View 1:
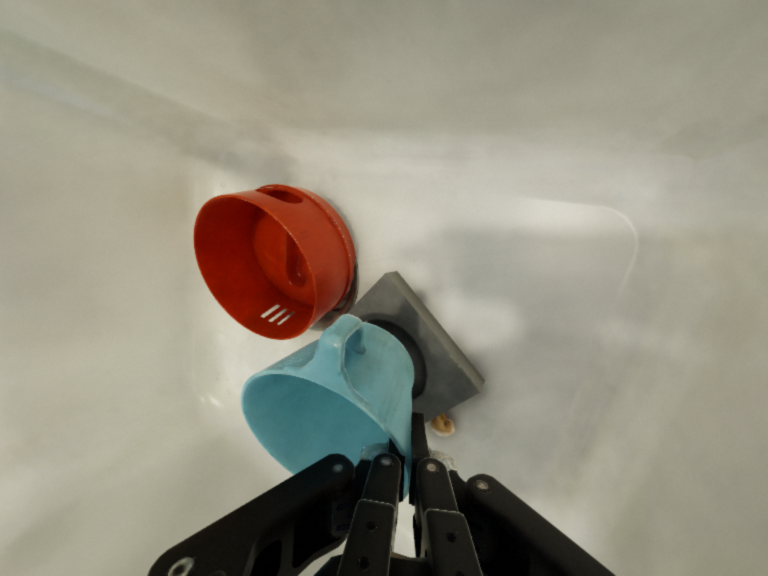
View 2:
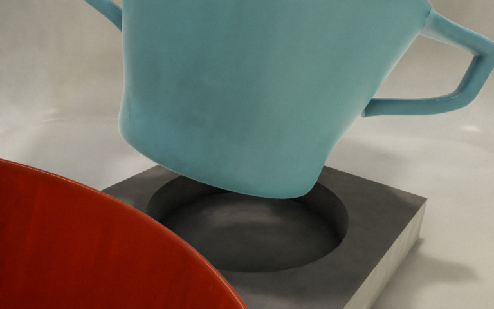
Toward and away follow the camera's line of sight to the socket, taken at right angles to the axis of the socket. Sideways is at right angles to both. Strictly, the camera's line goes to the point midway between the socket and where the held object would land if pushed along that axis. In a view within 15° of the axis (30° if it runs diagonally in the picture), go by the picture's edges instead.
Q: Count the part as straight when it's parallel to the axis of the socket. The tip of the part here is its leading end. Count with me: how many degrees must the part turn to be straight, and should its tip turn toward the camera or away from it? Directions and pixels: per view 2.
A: 11 degrees, away from the camera.
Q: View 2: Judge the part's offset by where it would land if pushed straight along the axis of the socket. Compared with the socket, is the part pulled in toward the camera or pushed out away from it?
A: Pulled in
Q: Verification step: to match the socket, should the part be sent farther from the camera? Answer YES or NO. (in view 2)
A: YES
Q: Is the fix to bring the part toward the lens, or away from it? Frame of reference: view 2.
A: Away from the lens, 1.7 mm.
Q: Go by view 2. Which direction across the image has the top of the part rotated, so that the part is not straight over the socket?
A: Right
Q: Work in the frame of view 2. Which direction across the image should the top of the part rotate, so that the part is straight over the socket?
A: Left
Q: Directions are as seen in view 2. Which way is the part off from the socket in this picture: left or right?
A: left
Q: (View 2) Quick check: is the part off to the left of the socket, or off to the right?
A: It's off to the left.
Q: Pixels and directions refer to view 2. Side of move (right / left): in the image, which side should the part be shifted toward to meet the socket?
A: Right
